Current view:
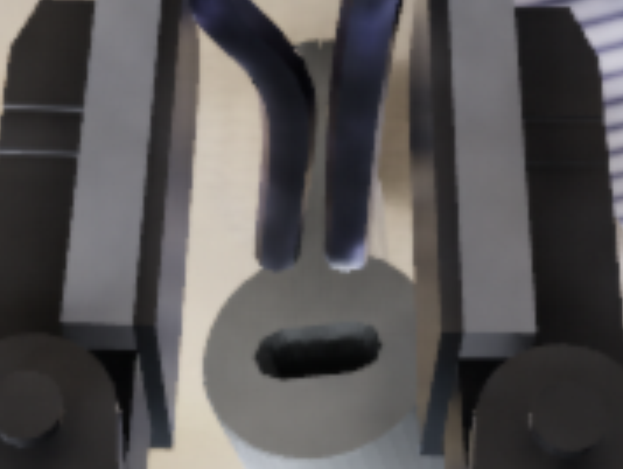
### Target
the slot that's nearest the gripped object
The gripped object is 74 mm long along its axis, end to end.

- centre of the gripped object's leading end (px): (310, 261)
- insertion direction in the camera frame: [0.22, 0.52, 0.83]
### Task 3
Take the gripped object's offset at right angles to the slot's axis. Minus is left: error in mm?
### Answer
2.9 mm
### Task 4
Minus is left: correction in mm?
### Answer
-2.9 mm
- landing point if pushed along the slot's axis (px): (335, 323)
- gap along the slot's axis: 13.4 mm
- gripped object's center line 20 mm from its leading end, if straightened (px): (267, 154)
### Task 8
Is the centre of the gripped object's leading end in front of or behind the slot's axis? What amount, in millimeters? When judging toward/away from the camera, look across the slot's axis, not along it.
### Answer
behind, 2.4 mm
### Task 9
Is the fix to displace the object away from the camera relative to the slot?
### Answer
No
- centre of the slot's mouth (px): (318, 350)
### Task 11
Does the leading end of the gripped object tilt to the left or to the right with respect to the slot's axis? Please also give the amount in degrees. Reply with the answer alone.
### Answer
left, 13°
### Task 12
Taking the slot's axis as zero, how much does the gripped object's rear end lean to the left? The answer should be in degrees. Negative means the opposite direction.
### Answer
-13
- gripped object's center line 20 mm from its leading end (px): (322, 162)
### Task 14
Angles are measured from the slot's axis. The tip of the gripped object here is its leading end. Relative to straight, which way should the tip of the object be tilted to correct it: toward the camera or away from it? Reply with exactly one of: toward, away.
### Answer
toward
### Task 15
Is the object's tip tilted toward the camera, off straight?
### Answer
No.
